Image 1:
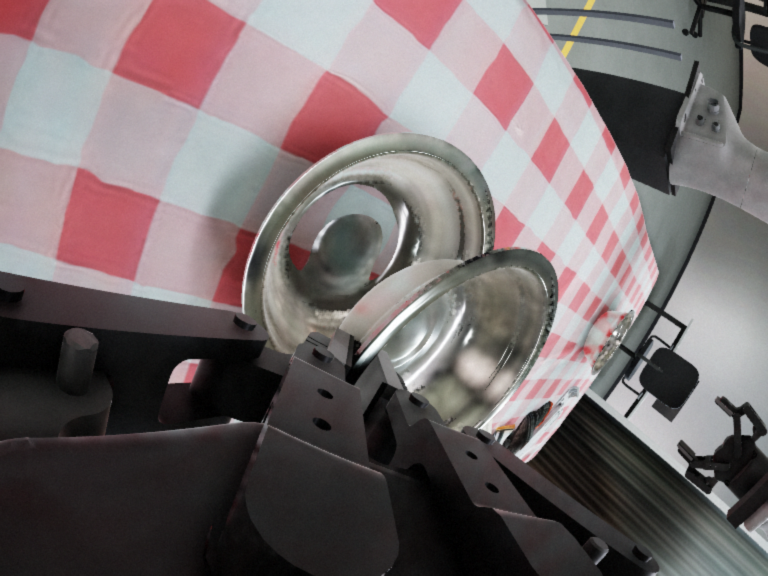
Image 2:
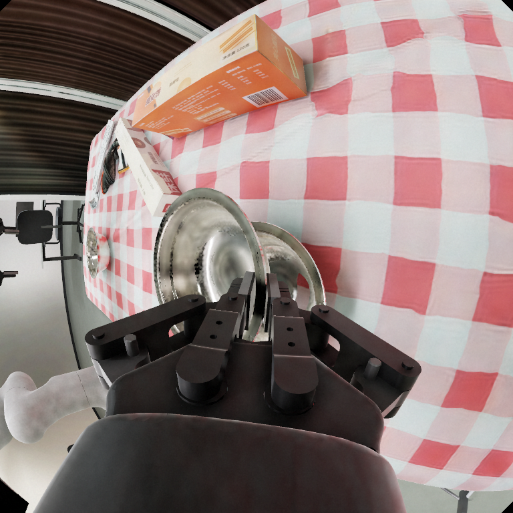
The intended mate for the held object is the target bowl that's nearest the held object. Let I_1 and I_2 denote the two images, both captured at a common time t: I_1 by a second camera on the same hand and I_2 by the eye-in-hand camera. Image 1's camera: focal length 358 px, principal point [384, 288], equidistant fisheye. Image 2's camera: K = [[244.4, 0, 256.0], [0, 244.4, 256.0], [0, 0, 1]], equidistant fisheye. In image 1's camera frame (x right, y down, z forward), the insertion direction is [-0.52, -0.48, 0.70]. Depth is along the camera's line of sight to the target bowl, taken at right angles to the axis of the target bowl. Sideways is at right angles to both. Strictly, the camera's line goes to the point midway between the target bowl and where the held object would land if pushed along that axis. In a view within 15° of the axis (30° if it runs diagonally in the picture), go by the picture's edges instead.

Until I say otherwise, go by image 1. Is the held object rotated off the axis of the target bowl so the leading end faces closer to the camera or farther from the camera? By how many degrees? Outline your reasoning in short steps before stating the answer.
Leading end at [400, 333]
30 mm back along its center line: [437, 371]
If it were straight, that would be at [437, 370]
The difference has a component of 0.7 px farther from the camera
At about 1.08 px/mm, that's 0.7 / 1.08 = 0.6 mm
Its back end leans asin(0.6 / 30) = 1° that way, so its leading end points closer to the camera
So: 1° closer
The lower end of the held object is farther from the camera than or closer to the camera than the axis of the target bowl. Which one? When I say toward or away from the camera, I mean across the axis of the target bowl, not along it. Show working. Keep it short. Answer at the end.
Image 1: leading end at [400, 333], target bowl at [389, 284]
Image 2: leading end at [234, 272], target bowl at [252, 299]
Let g be the gap along the axis, d the offset away from image 1's camera, and s the offset downward in image 1
s ≈ 13.2 mm
In image 1 it looks 20.0 mm out along the axis: 0.72 g + 0.7 d - 0.04 s = 20.0
In image 2 it looks -27.6 mm across the axis (down is positive): -0.74 d - 0.67 s = -27.6
Solving: g = 3.9 mm, d = 25.3 mm
So: farther
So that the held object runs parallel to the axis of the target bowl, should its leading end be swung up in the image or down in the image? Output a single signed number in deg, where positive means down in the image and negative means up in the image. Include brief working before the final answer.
Leading end at [400, 333]
30 mm back along its center line: [437, 371]
If it were straight, that would be at [437, 370]
The difference has a component of 0.4 px down in the image
At about 2.24 px/mm, that's 0.4 / 2.24 = 0.2 mm
Its back end leans asin(0.2 / 30) = 0° that way
So: 0
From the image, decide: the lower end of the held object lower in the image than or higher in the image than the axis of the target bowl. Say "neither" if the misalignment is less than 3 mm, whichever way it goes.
lower
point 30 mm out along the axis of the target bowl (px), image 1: [430, 320]
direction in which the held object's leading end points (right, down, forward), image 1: [-0.53, -0.50, 0.69]
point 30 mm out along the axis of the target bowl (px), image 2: [228, 307]
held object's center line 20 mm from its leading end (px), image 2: [217, 274]
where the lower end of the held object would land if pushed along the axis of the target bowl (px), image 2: [237, 271]
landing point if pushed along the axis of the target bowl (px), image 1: [395, 328]
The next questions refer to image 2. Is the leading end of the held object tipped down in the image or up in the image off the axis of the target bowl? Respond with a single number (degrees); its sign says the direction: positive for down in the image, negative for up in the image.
1
